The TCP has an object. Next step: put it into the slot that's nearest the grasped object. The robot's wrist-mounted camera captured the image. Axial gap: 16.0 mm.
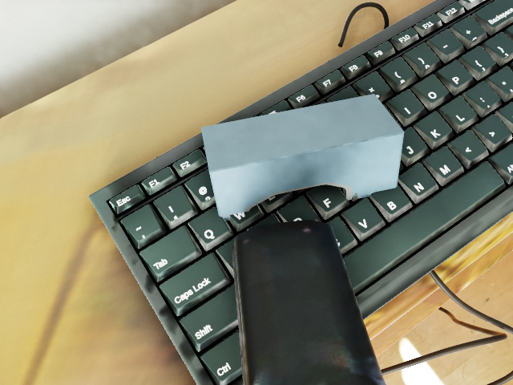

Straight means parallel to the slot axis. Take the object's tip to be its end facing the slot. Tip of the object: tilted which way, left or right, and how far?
4.9° to the right
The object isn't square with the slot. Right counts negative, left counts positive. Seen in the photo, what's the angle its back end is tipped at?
4.9°
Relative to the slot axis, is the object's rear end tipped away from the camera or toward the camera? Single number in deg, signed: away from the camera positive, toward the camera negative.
-6.0
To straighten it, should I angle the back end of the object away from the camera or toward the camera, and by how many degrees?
Away from the camera, 6.0 degrees
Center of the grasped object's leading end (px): (280, 230)
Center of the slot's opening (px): (295, 203)
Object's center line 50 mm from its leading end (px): (294, 309)
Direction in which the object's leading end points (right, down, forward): [-0.08, -0.59, 0.80]
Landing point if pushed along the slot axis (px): (273, 209)
